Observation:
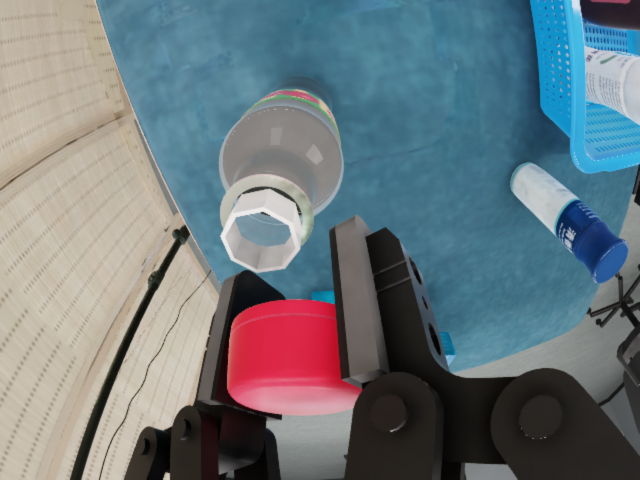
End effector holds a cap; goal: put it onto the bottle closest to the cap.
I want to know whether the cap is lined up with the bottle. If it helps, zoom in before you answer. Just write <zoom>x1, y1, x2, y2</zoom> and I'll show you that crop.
<zoom>150, 130, 460, 440</zoom>
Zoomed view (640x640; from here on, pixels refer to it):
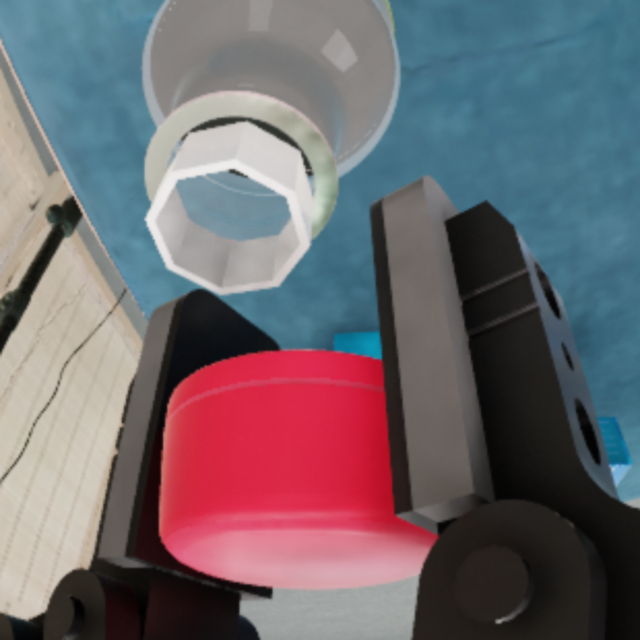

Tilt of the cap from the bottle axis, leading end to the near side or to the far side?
Near side

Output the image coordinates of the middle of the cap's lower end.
(309, 423)

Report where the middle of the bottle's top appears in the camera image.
(226, 232)

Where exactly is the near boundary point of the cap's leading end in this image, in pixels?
(335, 349)

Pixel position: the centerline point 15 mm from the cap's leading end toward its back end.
(307, 556)

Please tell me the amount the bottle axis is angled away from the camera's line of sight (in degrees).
37°

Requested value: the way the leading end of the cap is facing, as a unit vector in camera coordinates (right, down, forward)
[-0.02, -0.72, 0.69]

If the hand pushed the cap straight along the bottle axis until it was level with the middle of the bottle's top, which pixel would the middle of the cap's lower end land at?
(319, 238)

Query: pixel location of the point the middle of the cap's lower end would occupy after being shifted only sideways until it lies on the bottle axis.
(183, 413)
